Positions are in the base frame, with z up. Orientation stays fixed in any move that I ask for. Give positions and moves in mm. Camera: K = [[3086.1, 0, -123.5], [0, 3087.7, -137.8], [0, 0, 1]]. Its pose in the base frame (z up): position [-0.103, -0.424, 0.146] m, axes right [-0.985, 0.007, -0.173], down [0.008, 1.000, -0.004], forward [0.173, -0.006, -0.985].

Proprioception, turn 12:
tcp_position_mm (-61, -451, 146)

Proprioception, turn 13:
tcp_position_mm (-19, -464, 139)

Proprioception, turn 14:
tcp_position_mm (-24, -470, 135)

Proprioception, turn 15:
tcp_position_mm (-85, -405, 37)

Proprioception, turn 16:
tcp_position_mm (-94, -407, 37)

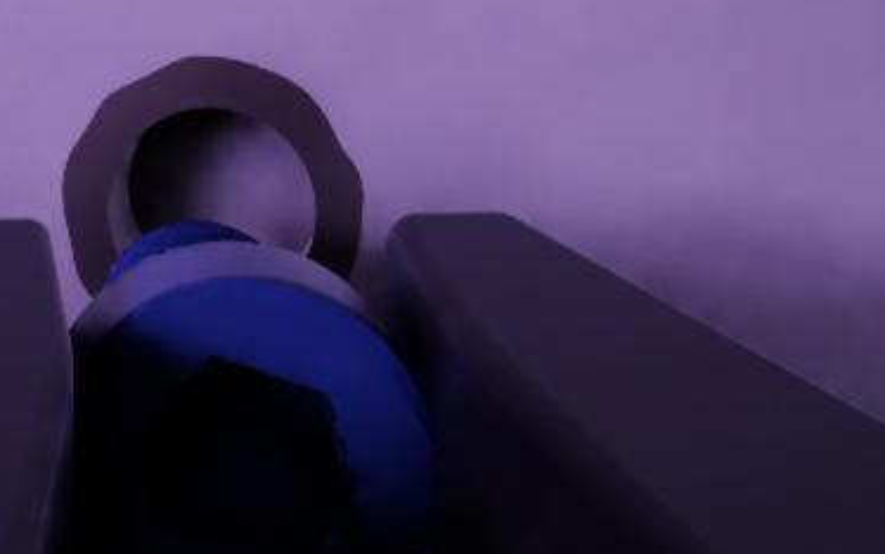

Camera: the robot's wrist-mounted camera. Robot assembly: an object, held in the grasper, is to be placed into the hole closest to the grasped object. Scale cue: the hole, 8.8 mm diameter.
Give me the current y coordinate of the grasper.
-407 mm
